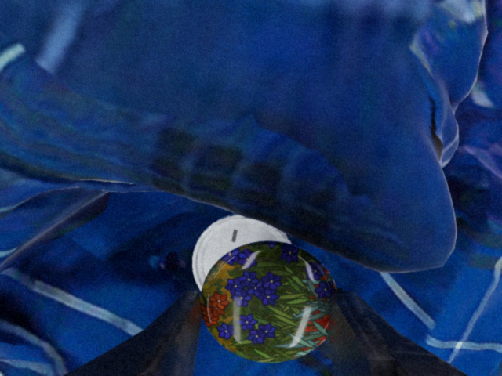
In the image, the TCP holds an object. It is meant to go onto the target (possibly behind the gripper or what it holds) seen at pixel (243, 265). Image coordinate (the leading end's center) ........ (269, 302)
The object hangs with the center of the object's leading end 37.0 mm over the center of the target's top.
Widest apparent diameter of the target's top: 105 px
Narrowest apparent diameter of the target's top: 100 px
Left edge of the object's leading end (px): (201, 294)
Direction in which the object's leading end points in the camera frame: [0.04, -0.32, 0.95]
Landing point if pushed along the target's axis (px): (270, 265)
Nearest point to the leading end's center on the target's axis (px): (236, 301)
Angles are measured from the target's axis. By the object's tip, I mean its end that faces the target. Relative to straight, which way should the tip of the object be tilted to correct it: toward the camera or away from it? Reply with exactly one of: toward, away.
away
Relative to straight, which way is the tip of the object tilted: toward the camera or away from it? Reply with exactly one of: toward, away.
toward
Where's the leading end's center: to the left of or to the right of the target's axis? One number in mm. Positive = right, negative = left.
10.4
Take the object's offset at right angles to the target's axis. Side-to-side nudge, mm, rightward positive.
-10.4 mm
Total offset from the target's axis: 10.5 mm
